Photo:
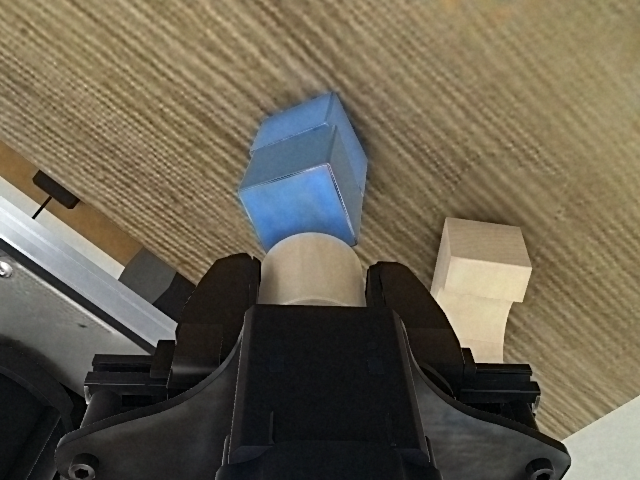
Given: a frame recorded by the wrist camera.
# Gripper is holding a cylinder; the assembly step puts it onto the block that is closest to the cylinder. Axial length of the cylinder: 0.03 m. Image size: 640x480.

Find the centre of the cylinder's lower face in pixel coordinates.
[311, 274]
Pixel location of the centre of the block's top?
[298, 218]
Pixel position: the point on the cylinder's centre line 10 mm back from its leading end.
[311, 295]
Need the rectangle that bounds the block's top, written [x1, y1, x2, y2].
[234, 162, 361, 269]
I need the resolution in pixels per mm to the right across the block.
3.3
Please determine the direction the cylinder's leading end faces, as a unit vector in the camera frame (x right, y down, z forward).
[-0.02, -0.55, 0.84]
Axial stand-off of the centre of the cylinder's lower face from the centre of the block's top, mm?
16.7 mm
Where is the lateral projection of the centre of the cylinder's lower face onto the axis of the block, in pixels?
[291, 247]
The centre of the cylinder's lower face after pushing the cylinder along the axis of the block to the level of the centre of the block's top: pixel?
[317, 243]
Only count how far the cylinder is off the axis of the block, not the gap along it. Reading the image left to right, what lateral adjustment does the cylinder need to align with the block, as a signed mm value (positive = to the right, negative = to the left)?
-7.2 mm
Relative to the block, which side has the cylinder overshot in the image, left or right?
Right
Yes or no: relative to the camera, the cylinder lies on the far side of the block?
Yes
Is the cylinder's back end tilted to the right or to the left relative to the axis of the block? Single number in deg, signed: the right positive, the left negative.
+7
